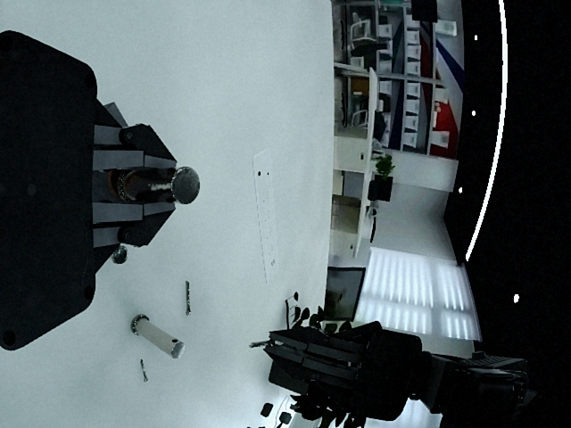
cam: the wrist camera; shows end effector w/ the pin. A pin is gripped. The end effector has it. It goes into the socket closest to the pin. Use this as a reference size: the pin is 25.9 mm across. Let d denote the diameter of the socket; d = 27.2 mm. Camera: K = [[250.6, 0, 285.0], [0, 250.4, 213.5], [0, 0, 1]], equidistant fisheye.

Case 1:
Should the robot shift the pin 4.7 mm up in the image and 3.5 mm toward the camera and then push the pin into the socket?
Not yet. Tilt the pin's back end 4.1 deg down in the image and 7.0 deg away from the camera, pivoting on its leading end. Then make that move, and push it straight in.
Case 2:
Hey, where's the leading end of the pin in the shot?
(132, 185)
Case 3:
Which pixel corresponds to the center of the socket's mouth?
(126, 177)
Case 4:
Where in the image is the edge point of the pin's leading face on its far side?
(147, 187)
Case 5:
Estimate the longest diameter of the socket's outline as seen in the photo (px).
39
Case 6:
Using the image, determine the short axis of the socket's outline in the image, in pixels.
31
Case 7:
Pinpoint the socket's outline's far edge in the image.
(141, 179)
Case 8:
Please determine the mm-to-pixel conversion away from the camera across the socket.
1.1
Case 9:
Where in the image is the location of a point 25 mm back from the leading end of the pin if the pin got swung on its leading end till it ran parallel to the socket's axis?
(152, 188)
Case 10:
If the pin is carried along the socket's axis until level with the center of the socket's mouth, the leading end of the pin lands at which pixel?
(129, 184)
